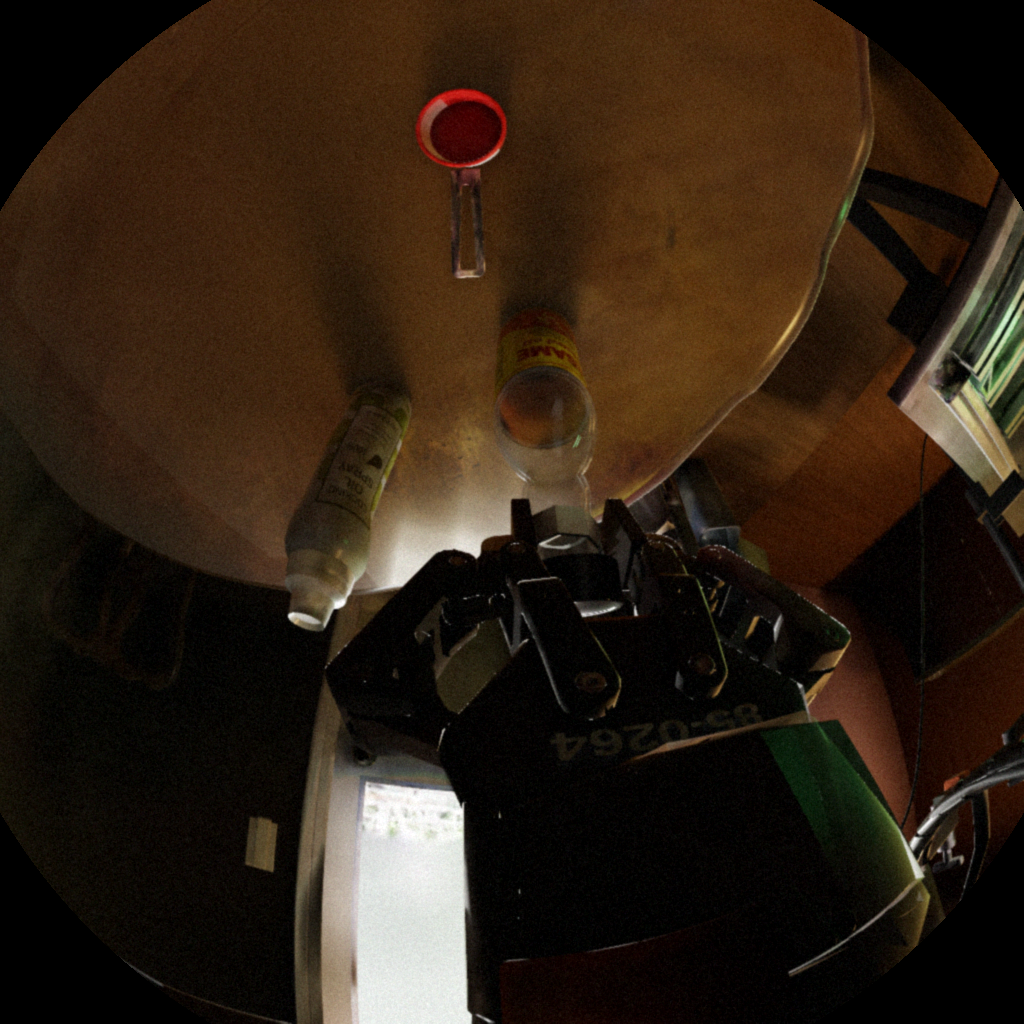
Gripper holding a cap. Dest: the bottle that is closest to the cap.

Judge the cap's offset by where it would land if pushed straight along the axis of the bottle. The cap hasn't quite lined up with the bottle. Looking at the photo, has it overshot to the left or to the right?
It has overshot to the right.

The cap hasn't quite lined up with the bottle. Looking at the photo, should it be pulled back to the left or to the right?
It should be pulled back to the left.

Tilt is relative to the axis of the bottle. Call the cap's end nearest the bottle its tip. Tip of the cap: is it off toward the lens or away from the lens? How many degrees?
Toward the lens, 18°

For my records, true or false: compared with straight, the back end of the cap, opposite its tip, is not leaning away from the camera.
False

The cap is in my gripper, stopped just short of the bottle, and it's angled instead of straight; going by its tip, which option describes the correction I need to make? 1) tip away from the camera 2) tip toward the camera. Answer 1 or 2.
1
